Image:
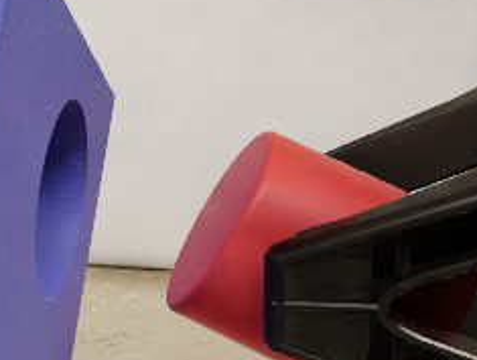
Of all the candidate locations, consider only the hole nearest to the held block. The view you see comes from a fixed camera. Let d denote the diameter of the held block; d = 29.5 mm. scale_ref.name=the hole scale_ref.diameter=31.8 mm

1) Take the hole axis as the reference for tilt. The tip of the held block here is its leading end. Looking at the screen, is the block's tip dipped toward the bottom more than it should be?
No
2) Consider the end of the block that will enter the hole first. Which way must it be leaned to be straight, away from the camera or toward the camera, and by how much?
Away from the camera, 16°
